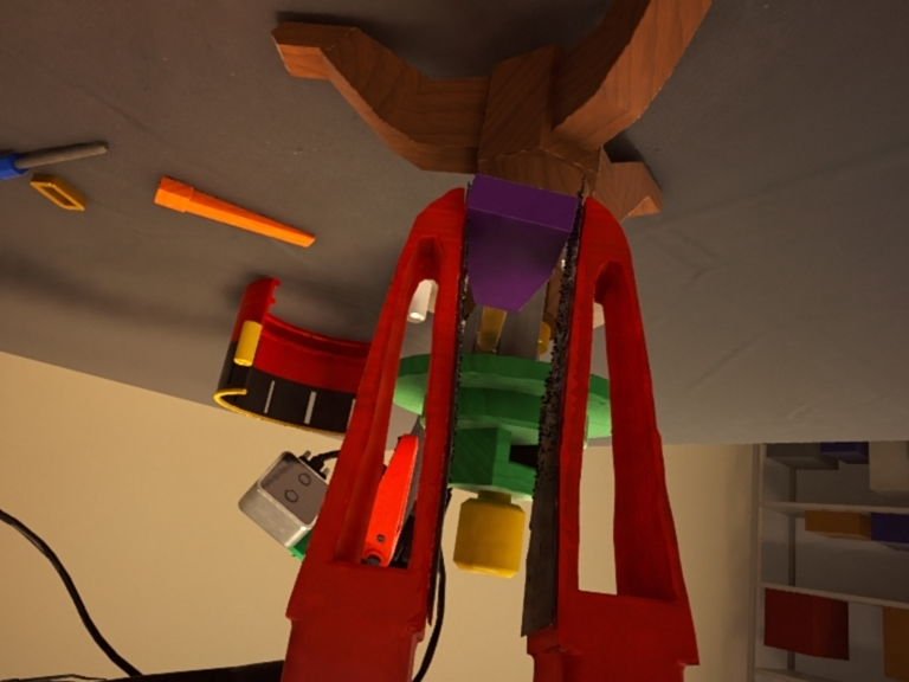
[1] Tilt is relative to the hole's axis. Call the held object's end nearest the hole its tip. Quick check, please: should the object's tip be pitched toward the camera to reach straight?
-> Yes

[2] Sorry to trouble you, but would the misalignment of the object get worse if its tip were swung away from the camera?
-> Yes

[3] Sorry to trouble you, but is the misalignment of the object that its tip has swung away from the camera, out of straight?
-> Yes

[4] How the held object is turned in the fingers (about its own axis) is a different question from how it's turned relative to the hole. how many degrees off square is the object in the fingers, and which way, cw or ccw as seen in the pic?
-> 8° cw

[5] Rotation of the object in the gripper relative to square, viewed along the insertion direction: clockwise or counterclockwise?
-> Clockwise

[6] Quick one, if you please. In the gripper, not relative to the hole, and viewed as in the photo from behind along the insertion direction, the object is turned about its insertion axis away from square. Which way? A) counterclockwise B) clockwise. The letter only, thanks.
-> B

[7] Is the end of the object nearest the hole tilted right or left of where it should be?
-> left

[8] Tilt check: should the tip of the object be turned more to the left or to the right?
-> right

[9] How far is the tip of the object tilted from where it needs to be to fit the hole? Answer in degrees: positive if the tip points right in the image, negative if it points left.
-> -5°
